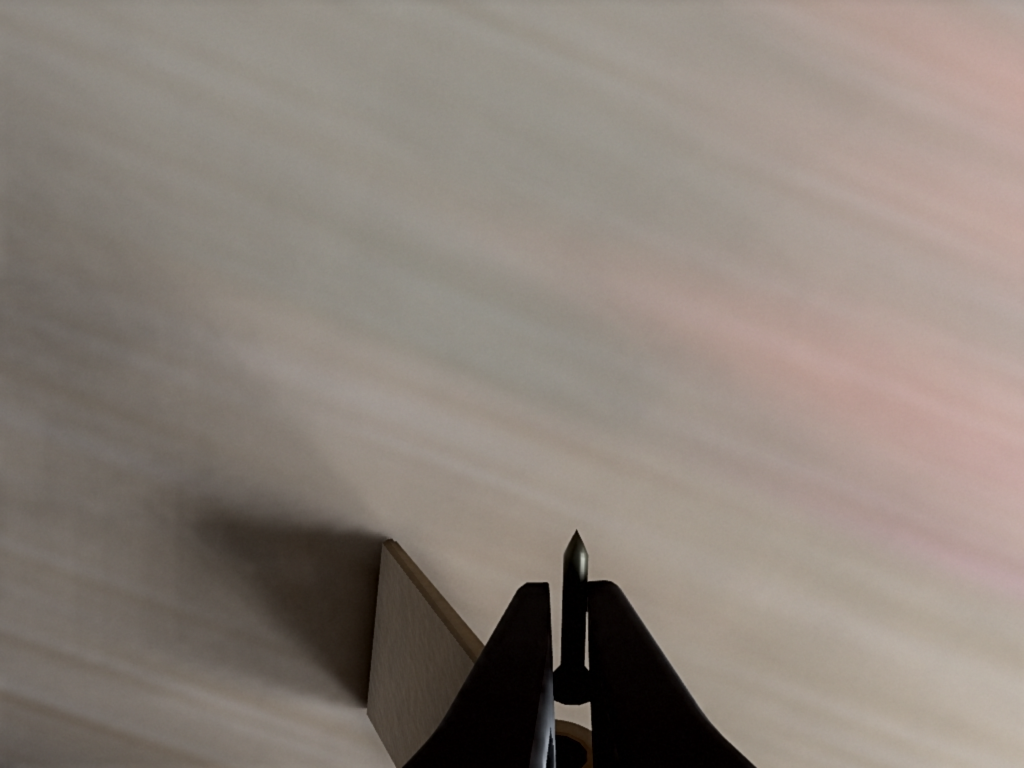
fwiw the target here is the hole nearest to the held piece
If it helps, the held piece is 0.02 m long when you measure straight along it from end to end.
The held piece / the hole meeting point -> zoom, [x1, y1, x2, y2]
[340, 418, 690, 768]
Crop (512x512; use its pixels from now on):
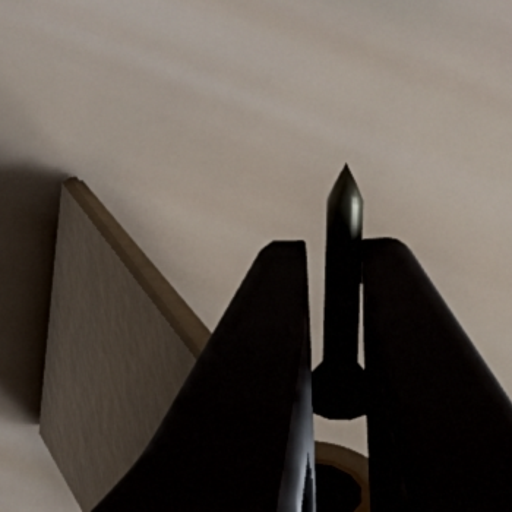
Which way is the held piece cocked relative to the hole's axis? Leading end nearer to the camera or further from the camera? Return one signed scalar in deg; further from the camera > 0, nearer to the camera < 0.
1
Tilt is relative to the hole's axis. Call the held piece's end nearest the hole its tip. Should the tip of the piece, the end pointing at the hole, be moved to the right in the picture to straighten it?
No
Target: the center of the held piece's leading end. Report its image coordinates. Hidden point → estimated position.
(338, 397)
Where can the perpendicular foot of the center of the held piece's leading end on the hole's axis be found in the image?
(339, 384)
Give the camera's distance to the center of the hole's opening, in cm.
12.4 cm
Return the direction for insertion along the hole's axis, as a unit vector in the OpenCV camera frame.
[-0.12, 0.95, 0.30]
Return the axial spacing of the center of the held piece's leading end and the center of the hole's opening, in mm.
10.0
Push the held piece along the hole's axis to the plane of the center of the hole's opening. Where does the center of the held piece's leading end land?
(321, 504)
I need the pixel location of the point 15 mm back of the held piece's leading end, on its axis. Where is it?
(344, 224)
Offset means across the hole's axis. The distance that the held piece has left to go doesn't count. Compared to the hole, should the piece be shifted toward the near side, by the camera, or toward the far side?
Toward the far side, 1.8 mm.
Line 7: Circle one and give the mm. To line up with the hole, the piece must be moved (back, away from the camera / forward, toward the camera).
Back, away from the camera, 1.8 mm
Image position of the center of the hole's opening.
(322, 489)
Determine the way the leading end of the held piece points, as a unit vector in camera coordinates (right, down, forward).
[-0.01, 0.95, 0.30]
